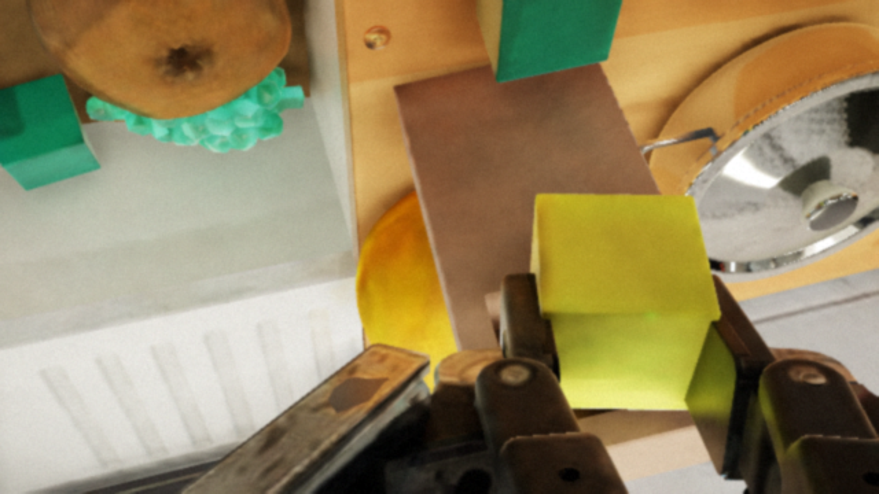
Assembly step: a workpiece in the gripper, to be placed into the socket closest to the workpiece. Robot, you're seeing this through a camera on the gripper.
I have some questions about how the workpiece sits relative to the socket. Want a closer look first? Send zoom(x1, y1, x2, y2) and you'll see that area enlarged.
zoom(390, 84, 800, 494)
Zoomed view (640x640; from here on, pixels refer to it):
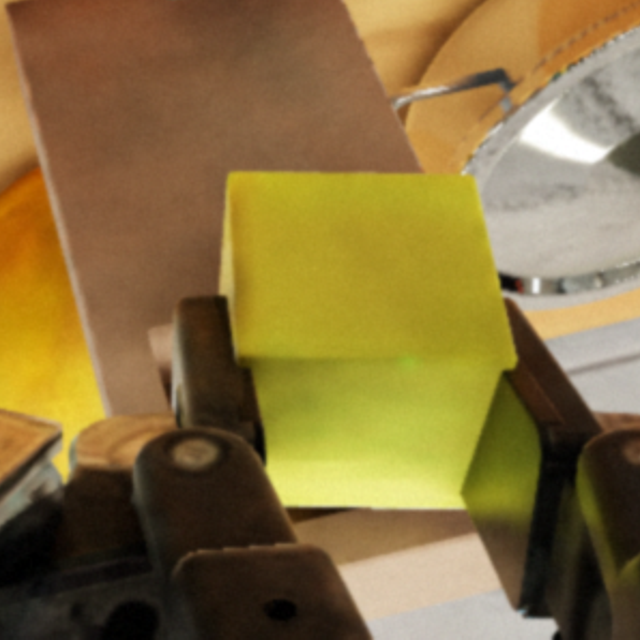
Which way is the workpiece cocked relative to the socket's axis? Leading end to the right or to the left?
Left
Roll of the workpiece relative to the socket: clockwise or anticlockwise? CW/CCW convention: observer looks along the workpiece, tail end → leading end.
Clockwise
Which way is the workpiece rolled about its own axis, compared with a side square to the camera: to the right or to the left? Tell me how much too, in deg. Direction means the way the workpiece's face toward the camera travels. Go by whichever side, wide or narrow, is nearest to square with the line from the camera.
Right, 13 degrees
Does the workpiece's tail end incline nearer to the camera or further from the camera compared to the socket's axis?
Further
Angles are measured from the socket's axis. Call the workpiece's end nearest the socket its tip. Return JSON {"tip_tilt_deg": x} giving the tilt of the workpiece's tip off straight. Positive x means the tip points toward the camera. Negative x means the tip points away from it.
{"tip_tilt_deg": 9}
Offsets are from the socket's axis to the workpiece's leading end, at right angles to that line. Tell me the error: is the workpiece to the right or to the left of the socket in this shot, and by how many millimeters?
To the right, 5 millimeters
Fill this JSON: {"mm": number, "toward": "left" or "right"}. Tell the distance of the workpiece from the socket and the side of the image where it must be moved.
{"mm": 5, "toward": "left"}
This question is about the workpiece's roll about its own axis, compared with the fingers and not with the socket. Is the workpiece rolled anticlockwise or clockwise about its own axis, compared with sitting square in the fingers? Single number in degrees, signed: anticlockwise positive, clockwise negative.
-1
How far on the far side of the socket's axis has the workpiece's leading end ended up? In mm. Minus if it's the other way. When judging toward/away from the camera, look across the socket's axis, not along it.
-5
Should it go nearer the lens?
No
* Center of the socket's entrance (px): (298, 402)
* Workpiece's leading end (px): (334, 413)
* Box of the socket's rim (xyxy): [146, 275, 465, 544]
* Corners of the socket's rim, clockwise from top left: (146, 329), (378, 275), (465, 482), (208, 544)
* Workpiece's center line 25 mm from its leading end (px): (358, 284)
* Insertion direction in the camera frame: [0.09, 0.57, 0.82]
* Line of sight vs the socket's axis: 29 degrees
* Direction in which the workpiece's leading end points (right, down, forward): [0.03, 0.68, 0.73]
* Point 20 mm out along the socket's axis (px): (304, 325)
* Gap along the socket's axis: 8 mm
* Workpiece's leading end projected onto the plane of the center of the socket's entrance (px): (330, 440)
